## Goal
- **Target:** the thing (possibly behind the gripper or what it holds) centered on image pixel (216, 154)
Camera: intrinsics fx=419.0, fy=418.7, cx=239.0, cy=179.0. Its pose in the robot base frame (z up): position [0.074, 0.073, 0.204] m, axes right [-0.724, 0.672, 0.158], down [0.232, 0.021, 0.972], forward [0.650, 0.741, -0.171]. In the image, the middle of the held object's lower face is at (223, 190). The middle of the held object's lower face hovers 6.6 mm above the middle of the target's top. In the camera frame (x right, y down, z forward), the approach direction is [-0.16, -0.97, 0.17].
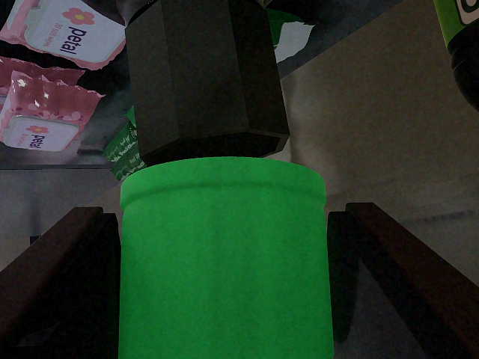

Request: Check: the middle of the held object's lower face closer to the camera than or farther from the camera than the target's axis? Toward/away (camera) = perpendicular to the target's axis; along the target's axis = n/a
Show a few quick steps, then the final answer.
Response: Leading end at (223, 190), target at (216, 154)
Gap along the axis ≈ 6.6 mm
Pushed straight on, it lands at (217, 148)
Its miss has a component of 5.4 px closer to the camera
Scale that way ≈ 1.53 px/mm
Offset = 5.4 / 1.53 = 3.5 mm
Final answer: Closer

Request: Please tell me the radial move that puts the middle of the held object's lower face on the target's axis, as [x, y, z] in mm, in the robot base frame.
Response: [2.6, 2.4, 0.0]

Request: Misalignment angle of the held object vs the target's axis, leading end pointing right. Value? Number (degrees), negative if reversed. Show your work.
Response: Leading end at (223, 190)
20 mm back along its center line: (226, 328)
If it were straight, that would be at (245, 325)
The difference has a component of 18.3 px left
At about 7.08 px/mm, that's 18.3 / 7.08 = 2.6 mm
Its tail end leans asin(2.6 / 20) = 7° that way, so its leading end points right
Final answer: 7

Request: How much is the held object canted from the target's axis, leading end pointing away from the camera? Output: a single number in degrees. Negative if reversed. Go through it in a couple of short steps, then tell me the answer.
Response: If it were straight, the held object would be seen about 81° from end-on
It's seen about 74° from end-on
Its tail end leans 81 - 74 = 7° closer to the camera, so its leading end points farther from the camera
Final answer: 7

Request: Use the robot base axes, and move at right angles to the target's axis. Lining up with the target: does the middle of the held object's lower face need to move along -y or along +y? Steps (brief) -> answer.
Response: Move right ≈ -0.2 mm, along [-0.72, 0.69, 0.00]
Move farther from the camera ≈ 3.5 mm, along [0.69, 0.72, 0.00]
y: -0.2 × 0.69 + 3.5 × 0.72 = 2.4 mm
Final answer: +y

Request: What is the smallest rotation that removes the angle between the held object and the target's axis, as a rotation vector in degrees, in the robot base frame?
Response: [-10, -1, 0]
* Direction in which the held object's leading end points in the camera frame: [-0.03, -0.96, 0.29]
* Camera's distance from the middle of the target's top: 6.9 cm
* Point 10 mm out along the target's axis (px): (226, 214)
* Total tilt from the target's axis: 10°
